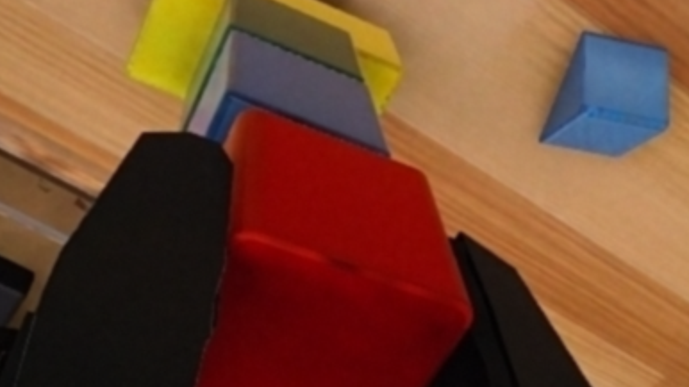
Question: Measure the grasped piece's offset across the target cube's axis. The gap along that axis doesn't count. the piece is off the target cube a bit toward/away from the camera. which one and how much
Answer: toward, 4 mm

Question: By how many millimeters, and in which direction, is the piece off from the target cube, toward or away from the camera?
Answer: 4 mm toward the camera

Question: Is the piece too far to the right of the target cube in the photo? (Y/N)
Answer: Y
